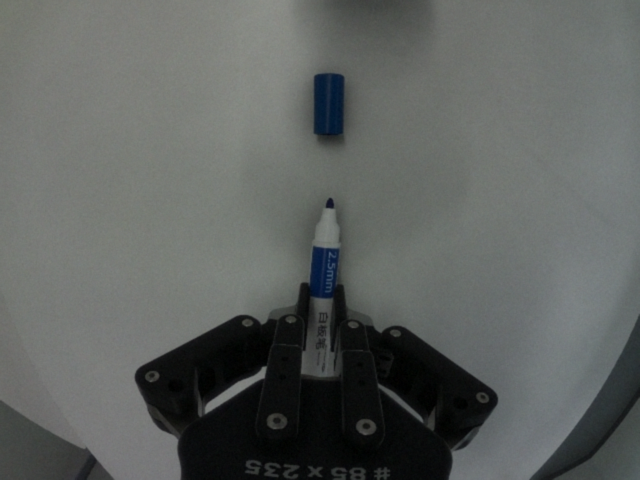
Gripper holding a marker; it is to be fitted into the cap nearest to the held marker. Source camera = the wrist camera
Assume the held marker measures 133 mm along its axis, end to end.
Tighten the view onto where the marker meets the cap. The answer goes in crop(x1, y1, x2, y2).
crop(230, 110, 390, 270)
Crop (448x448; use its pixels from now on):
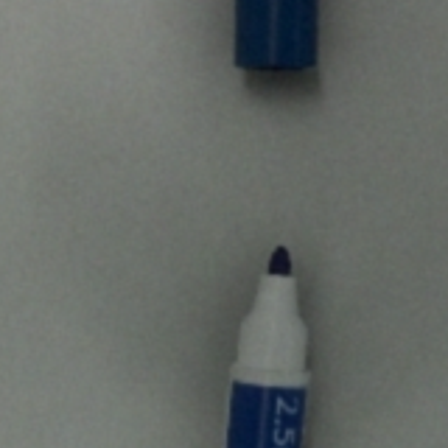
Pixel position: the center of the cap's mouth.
(275, 68)
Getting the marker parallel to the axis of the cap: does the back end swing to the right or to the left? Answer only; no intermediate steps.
right
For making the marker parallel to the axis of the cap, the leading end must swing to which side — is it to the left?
yes
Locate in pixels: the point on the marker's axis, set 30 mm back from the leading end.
(267, 397)
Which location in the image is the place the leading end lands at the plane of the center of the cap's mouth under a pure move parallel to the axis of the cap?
(285, 68)
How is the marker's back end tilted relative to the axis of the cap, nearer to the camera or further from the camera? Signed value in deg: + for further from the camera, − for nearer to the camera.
-14.0
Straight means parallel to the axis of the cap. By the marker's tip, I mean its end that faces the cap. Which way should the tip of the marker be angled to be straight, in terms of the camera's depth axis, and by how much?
Toward the camera, 14.0°
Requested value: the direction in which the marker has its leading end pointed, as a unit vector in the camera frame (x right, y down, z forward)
[0.09, -0.99, -0.07]
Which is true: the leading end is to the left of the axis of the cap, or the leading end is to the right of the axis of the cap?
right
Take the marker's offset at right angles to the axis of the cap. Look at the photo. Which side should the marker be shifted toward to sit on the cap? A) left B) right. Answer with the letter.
A
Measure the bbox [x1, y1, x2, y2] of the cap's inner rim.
[240, 67, 312, 70]
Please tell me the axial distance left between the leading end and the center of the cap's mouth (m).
0.0346 m
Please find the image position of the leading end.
(281, 246)
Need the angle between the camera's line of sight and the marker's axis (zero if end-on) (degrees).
85.8 degrees
